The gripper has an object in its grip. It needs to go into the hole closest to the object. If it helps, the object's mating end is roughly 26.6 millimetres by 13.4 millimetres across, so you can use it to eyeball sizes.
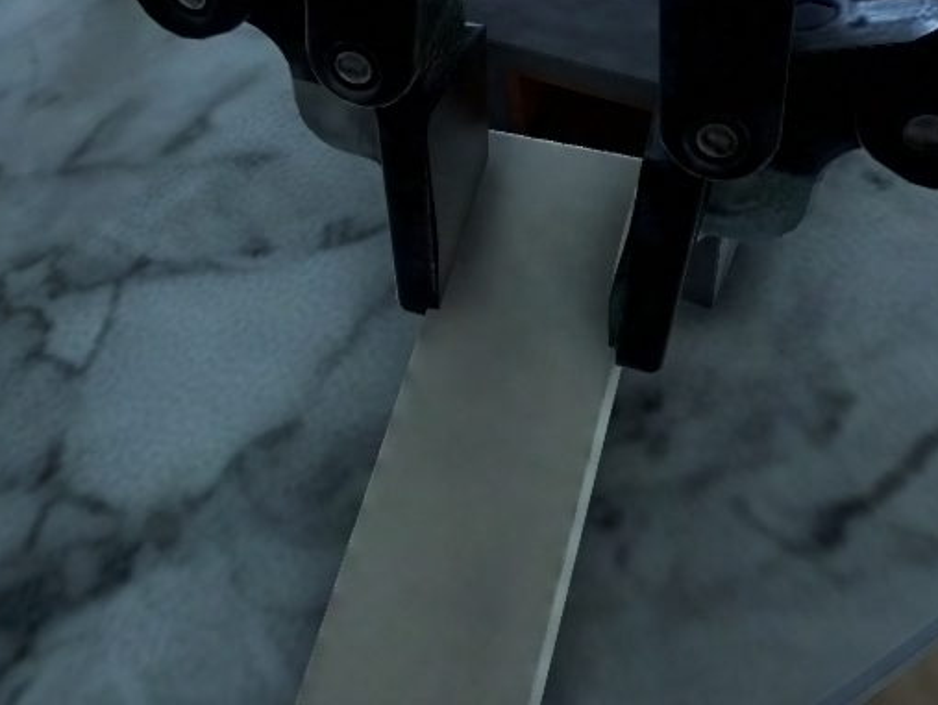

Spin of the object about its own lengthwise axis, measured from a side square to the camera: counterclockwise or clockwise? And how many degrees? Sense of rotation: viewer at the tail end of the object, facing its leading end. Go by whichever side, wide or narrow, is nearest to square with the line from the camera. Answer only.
Counterclockwise, 12°

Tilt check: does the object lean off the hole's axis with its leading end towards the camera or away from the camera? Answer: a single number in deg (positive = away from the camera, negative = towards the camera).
-11

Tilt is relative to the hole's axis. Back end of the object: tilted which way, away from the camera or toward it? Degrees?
Away from the camera, 11°

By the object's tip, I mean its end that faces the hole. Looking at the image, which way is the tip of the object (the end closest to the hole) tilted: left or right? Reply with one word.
left

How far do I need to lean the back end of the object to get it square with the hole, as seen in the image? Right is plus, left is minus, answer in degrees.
-13°

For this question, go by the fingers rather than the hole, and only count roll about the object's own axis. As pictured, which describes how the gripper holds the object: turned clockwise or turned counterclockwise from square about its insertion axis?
It's held turned counterclockwise from square.

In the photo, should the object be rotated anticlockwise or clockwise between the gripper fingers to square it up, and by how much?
It should be rotated 3° clockwise between the fingers.

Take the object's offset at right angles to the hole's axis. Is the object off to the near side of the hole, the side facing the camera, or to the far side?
near

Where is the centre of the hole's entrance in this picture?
(598, 127)

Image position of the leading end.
(576, 163)

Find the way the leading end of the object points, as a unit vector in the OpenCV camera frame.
[0.28, -0.88, 0.38]

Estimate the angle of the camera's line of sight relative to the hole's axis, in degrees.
52°

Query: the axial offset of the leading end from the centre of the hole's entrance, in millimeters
9.6 mm

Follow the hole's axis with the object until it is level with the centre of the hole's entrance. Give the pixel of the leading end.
(600, 120)

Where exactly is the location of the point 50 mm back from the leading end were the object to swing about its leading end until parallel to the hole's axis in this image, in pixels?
(411, 452)

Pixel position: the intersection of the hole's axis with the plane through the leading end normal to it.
(574, 170)

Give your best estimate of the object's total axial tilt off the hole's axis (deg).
17°
